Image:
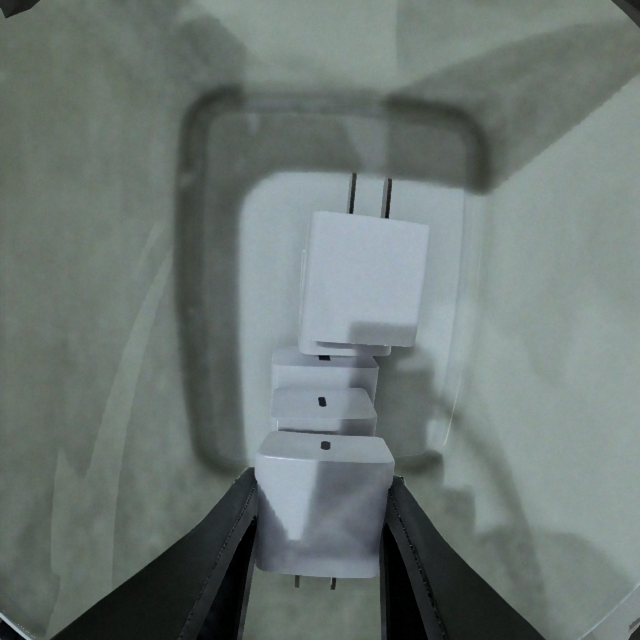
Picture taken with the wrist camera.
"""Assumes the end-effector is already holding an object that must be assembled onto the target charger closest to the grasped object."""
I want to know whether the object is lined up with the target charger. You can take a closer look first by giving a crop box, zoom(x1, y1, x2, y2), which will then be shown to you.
zoom(220, 380, 420, 580)
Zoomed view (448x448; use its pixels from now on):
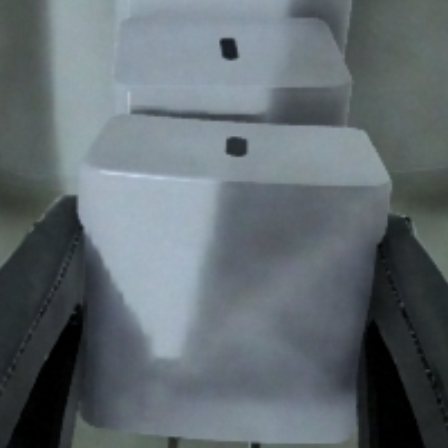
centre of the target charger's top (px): x=229, y=189
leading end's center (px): x=229, y=242
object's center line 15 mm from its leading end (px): x=226, y=286
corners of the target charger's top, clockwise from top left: x=115, y=86, x=351, y=84, x=323, y=268, x=123, y=272
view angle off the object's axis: 26°
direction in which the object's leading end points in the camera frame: [0.03, 0.06, 1.00]
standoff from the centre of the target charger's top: 13.1 mm
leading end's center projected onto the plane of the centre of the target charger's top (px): x=223, y=191
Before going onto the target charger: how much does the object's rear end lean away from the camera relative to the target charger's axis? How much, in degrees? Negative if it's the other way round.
-18
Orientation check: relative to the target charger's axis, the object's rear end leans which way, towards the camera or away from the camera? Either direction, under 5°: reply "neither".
towards
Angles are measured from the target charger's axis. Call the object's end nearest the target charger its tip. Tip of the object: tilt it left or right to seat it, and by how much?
Left by 4°
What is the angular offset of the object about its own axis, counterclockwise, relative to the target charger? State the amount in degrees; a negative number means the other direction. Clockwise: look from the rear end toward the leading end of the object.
-1
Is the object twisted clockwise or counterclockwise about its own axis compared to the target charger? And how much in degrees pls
1° clockwise
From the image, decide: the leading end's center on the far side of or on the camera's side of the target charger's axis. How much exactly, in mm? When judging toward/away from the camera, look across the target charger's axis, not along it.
0.4 mm to the far side
